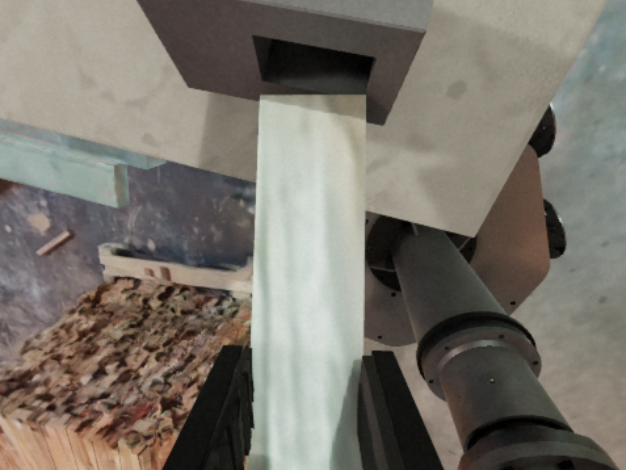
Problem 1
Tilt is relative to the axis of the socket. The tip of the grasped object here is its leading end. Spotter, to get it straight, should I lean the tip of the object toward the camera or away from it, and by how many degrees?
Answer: Toward the camera, 5°
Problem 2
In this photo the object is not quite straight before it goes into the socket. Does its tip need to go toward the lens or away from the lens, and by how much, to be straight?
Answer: Toward the lens, 5°
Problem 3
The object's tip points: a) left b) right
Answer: a
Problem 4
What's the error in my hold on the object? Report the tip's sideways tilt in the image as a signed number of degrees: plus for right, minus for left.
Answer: -11°
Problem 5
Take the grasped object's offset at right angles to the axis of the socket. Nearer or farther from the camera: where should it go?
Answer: nearer
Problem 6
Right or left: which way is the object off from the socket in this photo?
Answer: It's off to the right.
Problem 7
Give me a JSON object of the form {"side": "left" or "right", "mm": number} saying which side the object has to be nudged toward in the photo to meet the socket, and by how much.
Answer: {"side": "left", "mm": 3.0}
